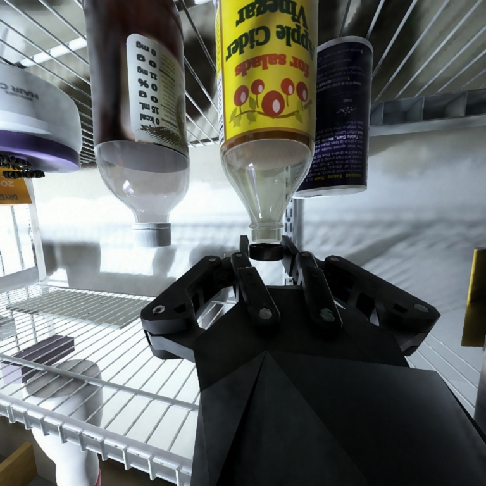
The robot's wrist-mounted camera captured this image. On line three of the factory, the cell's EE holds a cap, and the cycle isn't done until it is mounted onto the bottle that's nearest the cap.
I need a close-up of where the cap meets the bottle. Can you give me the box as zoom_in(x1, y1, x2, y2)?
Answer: zoom_in(200, 190, 300, 290)
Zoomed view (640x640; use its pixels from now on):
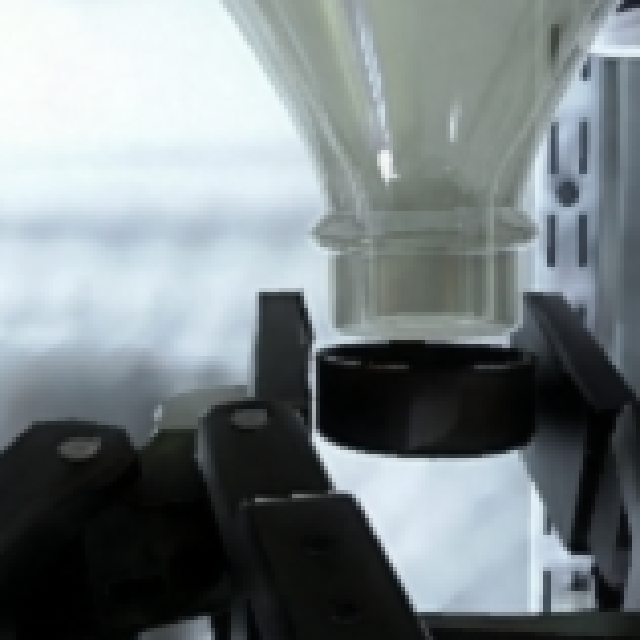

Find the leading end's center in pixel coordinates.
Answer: (425, 353)

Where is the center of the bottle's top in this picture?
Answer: (422, 330)

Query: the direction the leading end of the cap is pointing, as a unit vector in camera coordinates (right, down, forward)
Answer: [0.00, -0.99, -0.12]

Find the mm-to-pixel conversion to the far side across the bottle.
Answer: 0.9

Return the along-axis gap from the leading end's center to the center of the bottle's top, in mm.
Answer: 4.1

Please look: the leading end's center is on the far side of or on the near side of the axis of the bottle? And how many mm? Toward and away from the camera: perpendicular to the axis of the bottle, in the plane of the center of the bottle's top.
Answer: Hard to tell from this view: somewhere between 2.0 mm to the far side and 21.0 mm to the far side. A closer look or another angle would help.

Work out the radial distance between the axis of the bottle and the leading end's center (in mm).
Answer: 9.1
